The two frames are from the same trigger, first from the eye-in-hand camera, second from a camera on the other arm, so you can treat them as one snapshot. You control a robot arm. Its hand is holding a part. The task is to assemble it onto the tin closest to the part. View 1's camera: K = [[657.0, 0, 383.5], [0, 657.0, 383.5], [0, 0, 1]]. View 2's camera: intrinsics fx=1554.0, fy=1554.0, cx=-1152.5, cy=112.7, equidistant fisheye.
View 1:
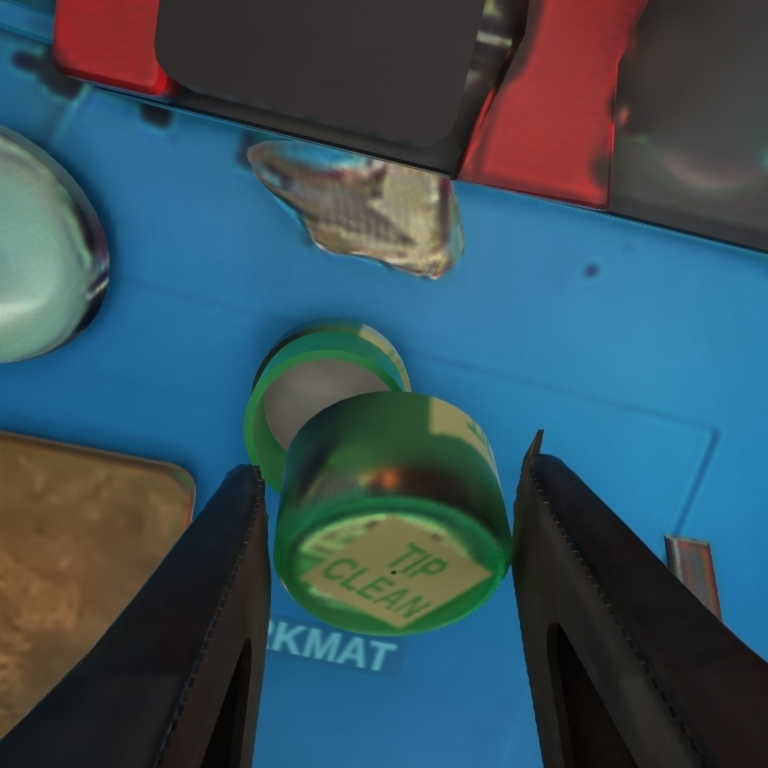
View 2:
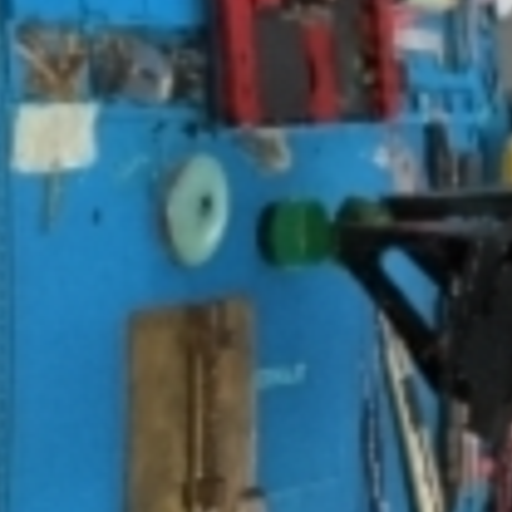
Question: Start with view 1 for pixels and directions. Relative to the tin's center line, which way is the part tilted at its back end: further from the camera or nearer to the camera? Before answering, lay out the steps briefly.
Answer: If it were straight, the part would be seen about 24° from end-on
It's seen about 44° from end-on
Its back end leans 44 - 24 = 20° further from the camera, so its leading end points nearer to the camera
So: further
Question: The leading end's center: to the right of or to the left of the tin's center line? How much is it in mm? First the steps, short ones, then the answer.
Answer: Leading end at [389, 474], tin at [328, 432]
Gap along the axis ≈ 9.6 mm
Pushed straight on, it lands at [386, 449]
Its miss has a component of 57.9 px to the right
Scale that way ≈ 6.43 px/mm
Offset = 57.9 / 6.43 = 9.0 mm
So: right, 9.0 mm
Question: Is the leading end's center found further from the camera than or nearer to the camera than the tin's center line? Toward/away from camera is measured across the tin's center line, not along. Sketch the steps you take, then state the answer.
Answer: View 1: leading end at [389, 474], tin at [328, 432]
View 2: leading end at [345, 231], tin at [315, 231]
Let g be the gap along the axis, d the offset away from view 1's camera, and s the offset to the right in view 1
s ≈ 9.0 mm
In view 1 it looks 5.0 mm out along the axis: 0.35 g + 0.93 d - 0.12 s = 5.0
In view 2 it looks 13.3 mm out along the axis: 0.83 g + 0.14 d + 0.54 s = 13.3
Solving: g = 9.7 mm, d = 2.9 mm
So: further
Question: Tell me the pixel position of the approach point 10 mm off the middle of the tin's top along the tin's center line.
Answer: [325, 457]
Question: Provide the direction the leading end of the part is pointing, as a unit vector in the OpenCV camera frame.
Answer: [-0.02, -0.59, 0.81]
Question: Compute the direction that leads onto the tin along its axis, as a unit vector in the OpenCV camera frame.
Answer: [-0.04, -0.28, 0.96]
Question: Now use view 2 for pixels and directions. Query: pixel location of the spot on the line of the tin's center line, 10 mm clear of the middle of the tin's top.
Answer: [334, 230]
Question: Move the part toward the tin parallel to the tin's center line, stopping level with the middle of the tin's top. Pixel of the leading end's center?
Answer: [327, 232]
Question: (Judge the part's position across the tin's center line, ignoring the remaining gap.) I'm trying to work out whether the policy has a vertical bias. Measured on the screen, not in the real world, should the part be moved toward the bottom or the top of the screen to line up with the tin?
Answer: Top
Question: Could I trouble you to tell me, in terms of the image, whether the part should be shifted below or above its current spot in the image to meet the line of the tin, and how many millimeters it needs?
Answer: Above, 0.6 mm
